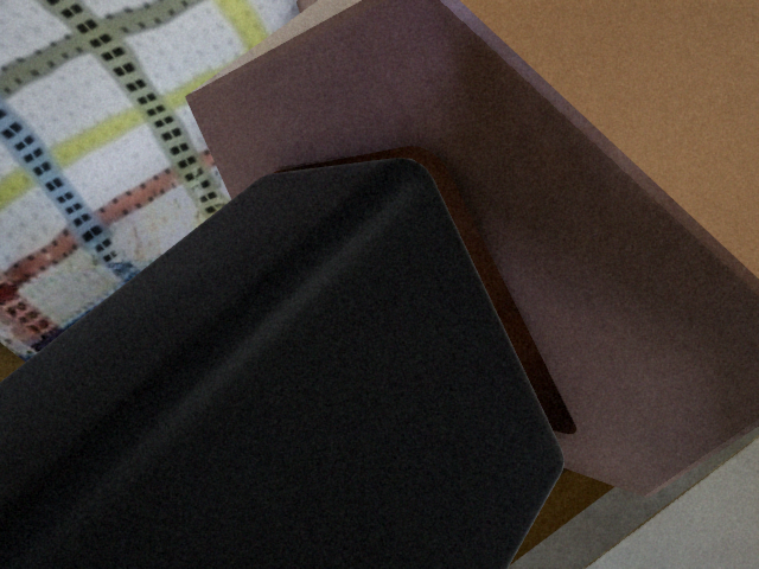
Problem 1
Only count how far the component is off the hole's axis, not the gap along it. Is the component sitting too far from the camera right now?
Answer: No

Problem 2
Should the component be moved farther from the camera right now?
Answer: Yes

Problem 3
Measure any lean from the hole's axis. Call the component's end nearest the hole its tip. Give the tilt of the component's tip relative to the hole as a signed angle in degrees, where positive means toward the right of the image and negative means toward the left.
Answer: +4.1°

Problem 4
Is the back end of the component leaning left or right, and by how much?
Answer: Left, 4.1°
